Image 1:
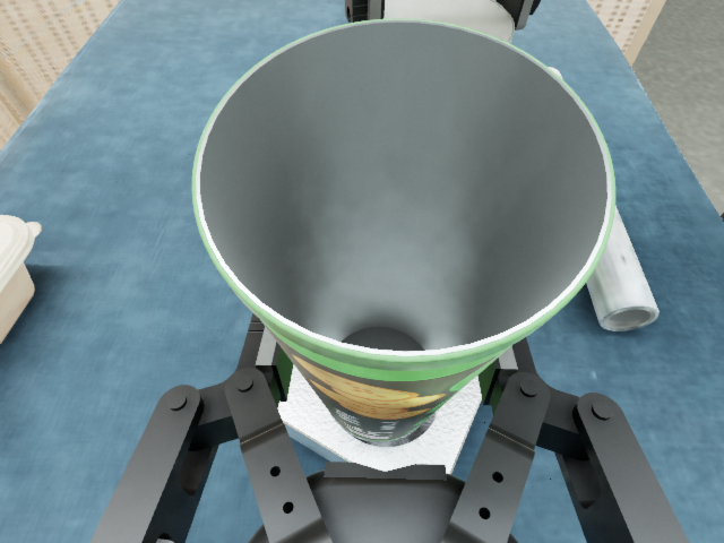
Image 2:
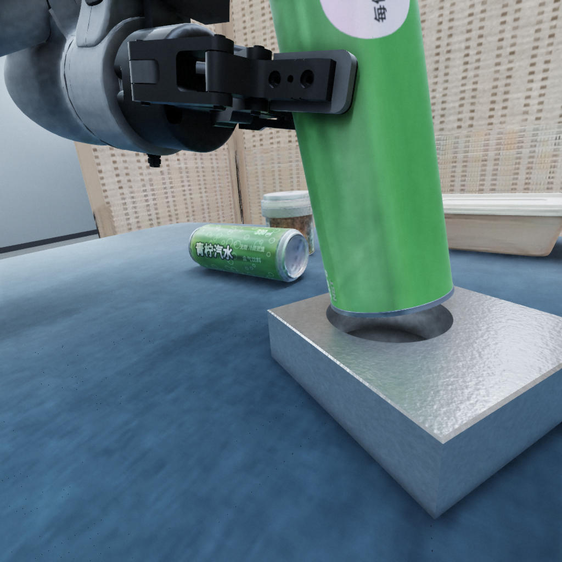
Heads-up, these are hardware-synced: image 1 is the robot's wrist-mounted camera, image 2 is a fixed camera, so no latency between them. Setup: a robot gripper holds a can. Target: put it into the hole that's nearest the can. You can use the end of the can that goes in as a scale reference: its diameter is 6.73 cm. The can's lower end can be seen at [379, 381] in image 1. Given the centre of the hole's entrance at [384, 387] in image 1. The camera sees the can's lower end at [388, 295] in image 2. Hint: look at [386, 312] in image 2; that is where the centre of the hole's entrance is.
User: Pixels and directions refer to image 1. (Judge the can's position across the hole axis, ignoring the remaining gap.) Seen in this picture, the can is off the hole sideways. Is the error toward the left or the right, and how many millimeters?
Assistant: Toward the left, 3.6 mm
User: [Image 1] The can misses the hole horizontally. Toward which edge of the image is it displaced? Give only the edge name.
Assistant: left
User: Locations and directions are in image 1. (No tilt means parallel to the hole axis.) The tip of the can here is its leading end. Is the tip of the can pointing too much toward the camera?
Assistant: No
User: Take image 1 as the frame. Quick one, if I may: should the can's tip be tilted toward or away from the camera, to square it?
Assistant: Toward
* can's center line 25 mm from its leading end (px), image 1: [380, 373]
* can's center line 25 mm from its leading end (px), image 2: [381, 253]
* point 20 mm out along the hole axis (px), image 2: [387, 279]
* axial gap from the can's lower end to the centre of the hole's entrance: 9.2 mm
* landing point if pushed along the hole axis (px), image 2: [388, 310]
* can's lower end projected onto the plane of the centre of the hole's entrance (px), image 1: [378, 387]
